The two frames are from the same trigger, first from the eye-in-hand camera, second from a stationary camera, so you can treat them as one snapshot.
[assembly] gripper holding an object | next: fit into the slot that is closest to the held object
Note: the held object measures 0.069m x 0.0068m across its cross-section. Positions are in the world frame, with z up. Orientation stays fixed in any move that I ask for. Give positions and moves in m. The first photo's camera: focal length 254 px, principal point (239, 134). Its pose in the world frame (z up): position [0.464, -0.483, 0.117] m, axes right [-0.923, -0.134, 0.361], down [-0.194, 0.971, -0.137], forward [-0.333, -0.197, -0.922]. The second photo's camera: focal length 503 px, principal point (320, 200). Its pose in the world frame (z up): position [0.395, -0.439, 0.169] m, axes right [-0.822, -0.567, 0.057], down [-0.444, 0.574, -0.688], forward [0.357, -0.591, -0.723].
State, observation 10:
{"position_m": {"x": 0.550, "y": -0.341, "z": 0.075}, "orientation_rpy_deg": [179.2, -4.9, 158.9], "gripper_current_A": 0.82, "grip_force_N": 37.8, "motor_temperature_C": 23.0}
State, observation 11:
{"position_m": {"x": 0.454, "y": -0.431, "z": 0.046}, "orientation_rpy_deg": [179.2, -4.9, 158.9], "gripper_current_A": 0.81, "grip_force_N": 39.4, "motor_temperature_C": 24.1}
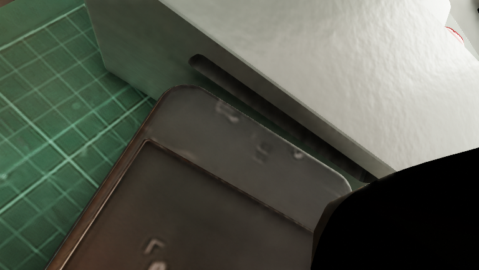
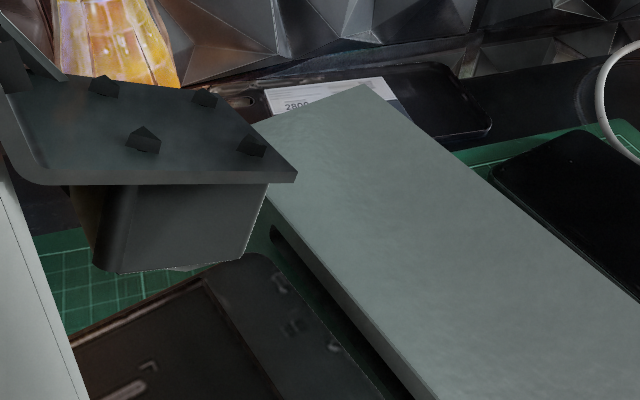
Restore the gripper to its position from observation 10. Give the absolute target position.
{"x": 0.550, "y": -0.341, "z": 0.075}

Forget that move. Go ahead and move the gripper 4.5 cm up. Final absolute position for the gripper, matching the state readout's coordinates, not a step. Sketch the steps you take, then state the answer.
Now at {"x": 0.454, "y": -0.431, "z": 0.046}
Move by {"x": 0.000, "y": 0.000, "z": 0.045}
x: 0.454 + 0.000 = 0.454
y: -0.431 + 0.000 = -0.431
z: 0.046 + 0.045 = 0.091
Final answer: {"x": 0.454, "y": -0.431, "z": 0.091}
